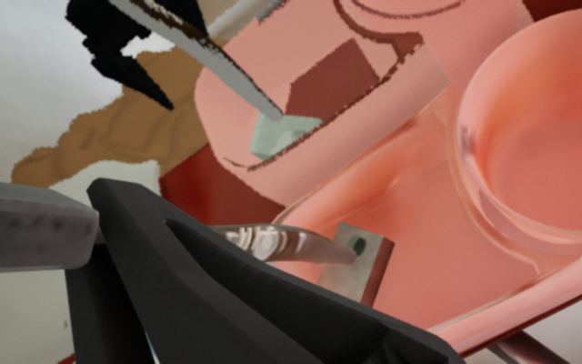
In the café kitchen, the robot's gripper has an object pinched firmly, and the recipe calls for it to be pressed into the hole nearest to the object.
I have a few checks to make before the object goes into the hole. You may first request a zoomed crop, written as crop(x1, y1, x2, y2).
crop(290, 200, 390, 300)
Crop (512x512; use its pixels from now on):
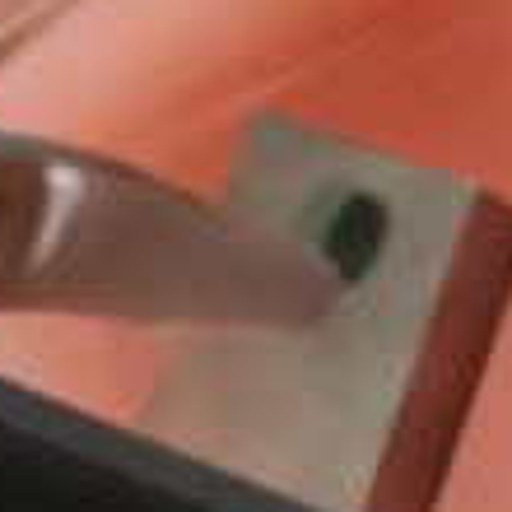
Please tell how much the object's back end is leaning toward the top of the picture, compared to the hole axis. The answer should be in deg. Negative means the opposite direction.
-4
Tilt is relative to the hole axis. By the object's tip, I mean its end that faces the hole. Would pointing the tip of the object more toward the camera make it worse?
No
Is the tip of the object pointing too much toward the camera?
No
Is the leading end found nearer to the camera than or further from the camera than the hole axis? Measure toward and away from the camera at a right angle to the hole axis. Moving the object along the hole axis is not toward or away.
nearer
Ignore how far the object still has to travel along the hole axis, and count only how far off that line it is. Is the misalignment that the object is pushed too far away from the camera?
No
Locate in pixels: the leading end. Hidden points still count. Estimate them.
(302, 288)
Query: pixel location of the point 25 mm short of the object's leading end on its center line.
(219, 282)
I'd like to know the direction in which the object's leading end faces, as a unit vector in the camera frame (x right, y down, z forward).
[0.39, 0.17, 0.91]
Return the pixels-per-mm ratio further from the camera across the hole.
9.5
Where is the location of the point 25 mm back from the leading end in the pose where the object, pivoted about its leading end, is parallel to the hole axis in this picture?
(212, 259)
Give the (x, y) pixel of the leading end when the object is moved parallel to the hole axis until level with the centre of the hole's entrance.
(358, 306)
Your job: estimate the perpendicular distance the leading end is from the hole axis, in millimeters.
8
